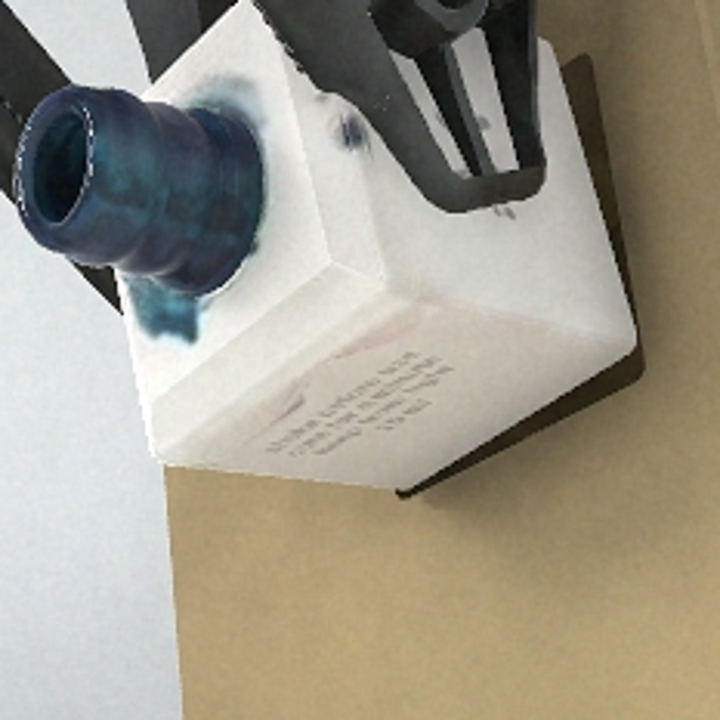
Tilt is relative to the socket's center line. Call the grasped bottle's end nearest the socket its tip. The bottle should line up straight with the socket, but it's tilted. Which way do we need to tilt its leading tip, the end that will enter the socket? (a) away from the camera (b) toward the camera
b

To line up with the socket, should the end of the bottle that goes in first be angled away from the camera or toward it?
toward

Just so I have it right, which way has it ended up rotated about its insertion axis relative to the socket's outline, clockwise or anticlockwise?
Anticlockwise

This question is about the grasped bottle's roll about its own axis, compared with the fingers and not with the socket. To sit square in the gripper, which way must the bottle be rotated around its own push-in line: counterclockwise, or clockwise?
It must be rotated clockwise, by 6 degrees.

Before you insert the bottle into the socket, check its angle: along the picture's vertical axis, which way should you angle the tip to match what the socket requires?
Down
